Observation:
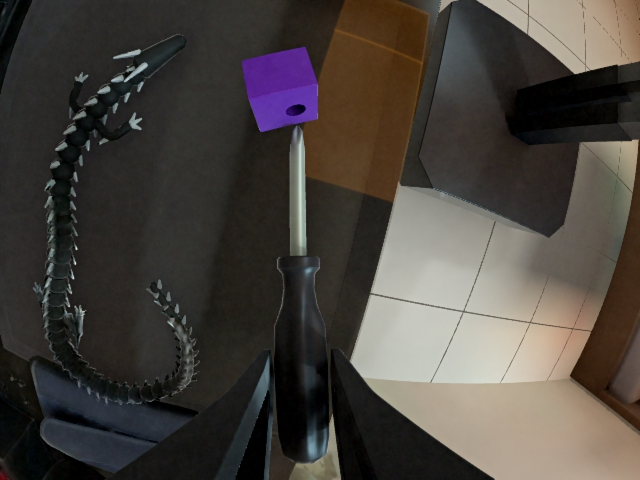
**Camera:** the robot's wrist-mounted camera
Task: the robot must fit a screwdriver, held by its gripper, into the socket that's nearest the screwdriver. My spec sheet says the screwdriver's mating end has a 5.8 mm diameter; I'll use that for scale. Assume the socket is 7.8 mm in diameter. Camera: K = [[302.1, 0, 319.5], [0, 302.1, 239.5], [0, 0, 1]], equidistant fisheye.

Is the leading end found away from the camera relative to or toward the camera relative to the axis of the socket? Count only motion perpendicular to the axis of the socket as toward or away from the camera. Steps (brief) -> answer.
Leading end at x=297, y=126, socket at x=295, y=110
Gap along the axis ≈ 2.2 mm
Pushed straight in, it lands at x=296, y=121
Its miss has a component of 11.3 px away from the camera
Scale that way ≈ 1.32 px/mm
Offset = 11.3 / 1.32 = 8.6 mm
So: away
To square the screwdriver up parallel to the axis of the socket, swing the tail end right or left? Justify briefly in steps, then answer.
Leading end at x=297, y=126
50 mm back along its center line: x=298, y=251
If it were straight, that would be at x=328, y=247
The difference has a component of 30.6 px left
At about 2.8 px/mm, that's 30.6 / 2.8 = 10.9 mm
Its tail end leans asin(10.9 / 50) = 13° that way, so its leading end points right
So: right
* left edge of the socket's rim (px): x=285, y=113
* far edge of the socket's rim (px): x=297, y=115
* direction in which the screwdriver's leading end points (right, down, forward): [-0.03, -0.99, 0.15]
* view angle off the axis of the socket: 57°
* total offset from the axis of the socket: 8.6 mm
